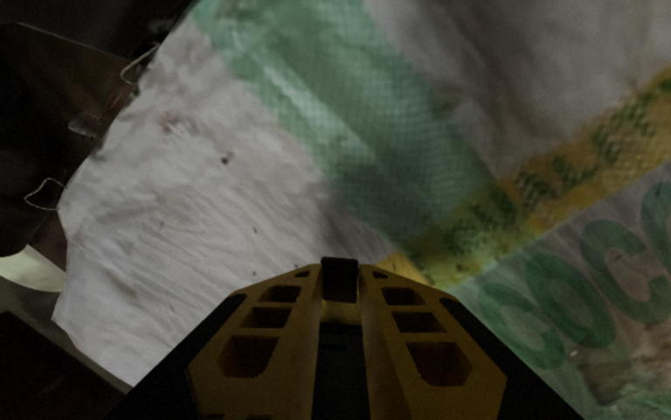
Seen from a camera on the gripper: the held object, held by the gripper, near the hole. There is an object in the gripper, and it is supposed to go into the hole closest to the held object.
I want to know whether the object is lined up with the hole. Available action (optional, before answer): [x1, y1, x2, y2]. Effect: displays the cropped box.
[240, 220, 400, 380]
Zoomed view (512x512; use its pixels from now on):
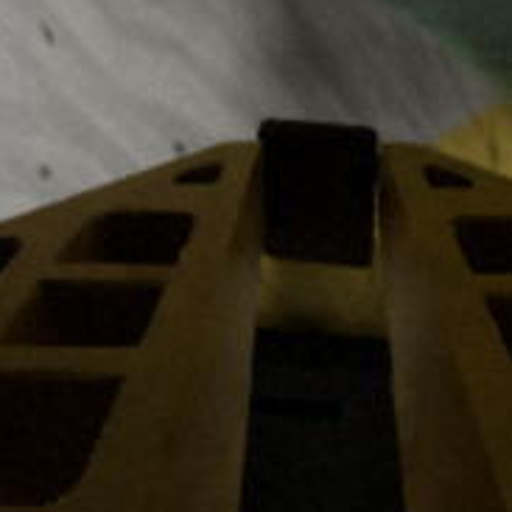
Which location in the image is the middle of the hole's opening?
(290, 407)
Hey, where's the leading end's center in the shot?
(318, 258)
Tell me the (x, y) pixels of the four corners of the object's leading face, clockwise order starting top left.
(265, 247), (373, 259), (372, 270), (262, 258)
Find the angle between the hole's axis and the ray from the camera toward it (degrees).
27°
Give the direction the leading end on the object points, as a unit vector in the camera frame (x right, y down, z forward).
[0.01, 0.91, 0.42]
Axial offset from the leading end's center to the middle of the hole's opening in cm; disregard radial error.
3.16 cm
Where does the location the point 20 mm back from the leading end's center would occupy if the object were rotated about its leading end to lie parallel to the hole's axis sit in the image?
(318, 160)
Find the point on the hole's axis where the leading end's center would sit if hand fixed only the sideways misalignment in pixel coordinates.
(287, 286)
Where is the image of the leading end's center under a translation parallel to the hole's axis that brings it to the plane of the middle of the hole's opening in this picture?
(317, 379)
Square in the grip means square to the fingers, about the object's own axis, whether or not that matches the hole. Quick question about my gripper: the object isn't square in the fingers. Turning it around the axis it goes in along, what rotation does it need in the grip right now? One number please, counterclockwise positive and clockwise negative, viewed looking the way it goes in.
7°
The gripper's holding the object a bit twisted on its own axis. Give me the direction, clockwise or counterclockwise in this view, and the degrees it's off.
Clockwise, 7°
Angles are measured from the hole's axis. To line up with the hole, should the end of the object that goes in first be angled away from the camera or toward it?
away
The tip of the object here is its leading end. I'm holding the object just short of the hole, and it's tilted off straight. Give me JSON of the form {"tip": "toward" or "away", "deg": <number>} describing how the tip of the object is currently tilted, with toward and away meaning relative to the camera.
{"tip": "toward", "deg": 5}
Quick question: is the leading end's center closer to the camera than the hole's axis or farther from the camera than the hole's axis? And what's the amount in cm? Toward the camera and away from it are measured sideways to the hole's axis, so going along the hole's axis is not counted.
farther, 0.44 cm
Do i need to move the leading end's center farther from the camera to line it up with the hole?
no
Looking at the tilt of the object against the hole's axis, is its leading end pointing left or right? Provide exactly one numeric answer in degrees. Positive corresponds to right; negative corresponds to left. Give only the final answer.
0
